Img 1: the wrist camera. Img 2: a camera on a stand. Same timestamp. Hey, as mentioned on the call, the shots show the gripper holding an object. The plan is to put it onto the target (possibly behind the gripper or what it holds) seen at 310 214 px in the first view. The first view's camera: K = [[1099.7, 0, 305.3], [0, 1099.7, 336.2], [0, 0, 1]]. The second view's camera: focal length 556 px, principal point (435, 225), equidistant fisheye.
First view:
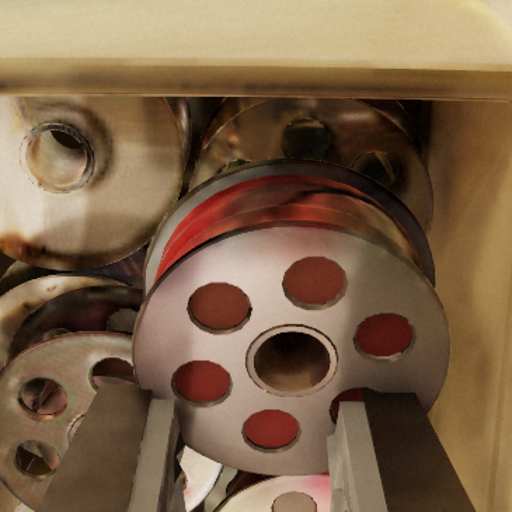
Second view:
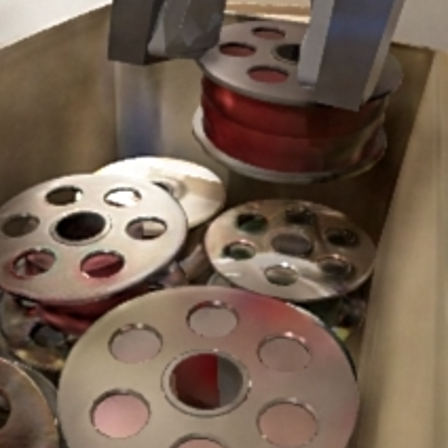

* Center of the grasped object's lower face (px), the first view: (289, 286)
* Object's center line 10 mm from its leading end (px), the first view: (291, 353)
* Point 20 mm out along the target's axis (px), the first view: (311, 306)
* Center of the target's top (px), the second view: (290, 241)
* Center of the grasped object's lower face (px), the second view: (289, 129)
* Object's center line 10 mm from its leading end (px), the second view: (298, 61)
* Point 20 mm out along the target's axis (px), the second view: (304, 117)
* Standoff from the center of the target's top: 17.6 mm
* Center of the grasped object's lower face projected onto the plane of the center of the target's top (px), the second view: (279, 236)
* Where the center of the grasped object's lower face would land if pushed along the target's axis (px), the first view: (291, 208)
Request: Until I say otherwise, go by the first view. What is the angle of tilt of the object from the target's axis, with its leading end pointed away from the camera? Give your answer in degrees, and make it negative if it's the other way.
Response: -6.1
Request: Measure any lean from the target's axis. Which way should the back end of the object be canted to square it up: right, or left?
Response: It should be canted left.
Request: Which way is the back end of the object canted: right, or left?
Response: It's canted right.
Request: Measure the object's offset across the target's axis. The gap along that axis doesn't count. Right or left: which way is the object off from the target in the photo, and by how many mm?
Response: Left, 2.0 mm
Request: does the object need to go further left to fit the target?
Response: no
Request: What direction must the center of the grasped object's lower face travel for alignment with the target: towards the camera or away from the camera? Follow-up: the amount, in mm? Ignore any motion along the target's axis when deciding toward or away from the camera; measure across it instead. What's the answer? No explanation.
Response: Away, 0.7 mm
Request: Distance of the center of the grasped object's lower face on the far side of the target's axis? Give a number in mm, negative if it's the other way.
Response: -0.7
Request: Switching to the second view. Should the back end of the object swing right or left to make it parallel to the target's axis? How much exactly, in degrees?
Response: Left, 0.5°
